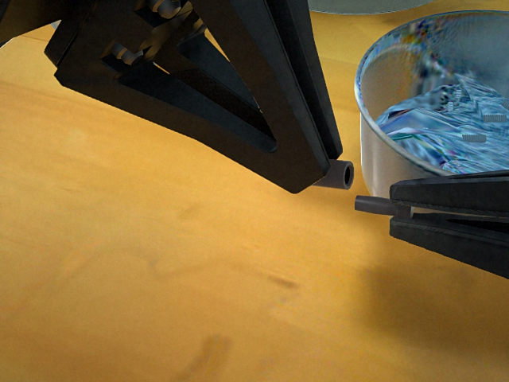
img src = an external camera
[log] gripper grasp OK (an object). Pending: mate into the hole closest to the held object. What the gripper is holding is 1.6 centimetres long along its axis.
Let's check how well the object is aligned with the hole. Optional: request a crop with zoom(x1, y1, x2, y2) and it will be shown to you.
zoom(320, 120, 450, 250)
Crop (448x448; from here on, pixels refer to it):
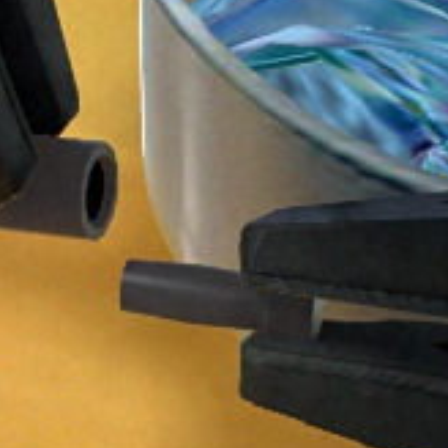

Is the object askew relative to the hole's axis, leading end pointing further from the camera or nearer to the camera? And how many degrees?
8.6° nearer

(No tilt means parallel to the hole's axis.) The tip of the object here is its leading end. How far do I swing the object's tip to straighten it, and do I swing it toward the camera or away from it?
8.6°, away from the camera

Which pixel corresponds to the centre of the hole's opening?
(99, 191)

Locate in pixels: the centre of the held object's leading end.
(125, 285)

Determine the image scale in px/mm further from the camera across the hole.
4.4

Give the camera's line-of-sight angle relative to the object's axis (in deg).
77.9

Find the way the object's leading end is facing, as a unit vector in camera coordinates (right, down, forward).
[-0.92, -0.12, 0.38]

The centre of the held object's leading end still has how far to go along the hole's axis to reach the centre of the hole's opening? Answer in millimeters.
3.2 mm

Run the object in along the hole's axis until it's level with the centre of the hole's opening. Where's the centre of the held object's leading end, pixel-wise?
(90, 280)

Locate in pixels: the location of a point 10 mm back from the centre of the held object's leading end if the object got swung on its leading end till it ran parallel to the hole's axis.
(239, 303)
